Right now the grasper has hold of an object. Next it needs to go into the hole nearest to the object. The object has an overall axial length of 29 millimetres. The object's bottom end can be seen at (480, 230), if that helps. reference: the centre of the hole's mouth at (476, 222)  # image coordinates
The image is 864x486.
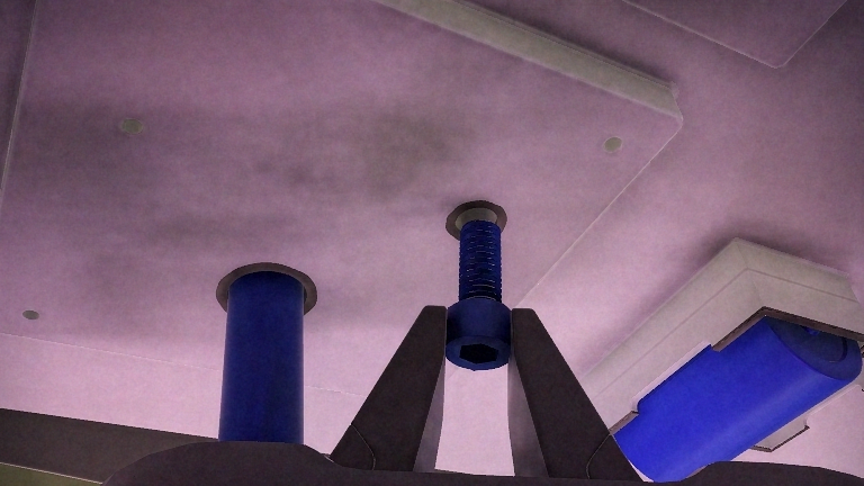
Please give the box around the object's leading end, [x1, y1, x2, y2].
[459, 217, 501, 243]
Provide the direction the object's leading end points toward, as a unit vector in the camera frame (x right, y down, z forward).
[0.06, -0.79, 0.61]
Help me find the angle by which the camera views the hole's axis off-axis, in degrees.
48
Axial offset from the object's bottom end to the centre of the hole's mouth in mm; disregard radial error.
3.9 mm
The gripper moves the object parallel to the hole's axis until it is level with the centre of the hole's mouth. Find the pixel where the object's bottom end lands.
(477, 216)
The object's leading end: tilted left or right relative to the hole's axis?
Right
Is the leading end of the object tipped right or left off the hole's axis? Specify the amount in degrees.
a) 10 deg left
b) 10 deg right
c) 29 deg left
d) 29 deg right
b
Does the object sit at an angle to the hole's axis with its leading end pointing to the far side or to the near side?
Near side
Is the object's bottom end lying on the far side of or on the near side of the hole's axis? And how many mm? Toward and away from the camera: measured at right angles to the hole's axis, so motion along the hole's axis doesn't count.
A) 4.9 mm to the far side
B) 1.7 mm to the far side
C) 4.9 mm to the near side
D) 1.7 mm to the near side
D
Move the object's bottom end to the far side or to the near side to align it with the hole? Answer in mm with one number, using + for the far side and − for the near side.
1.7
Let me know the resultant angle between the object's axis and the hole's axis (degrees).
10
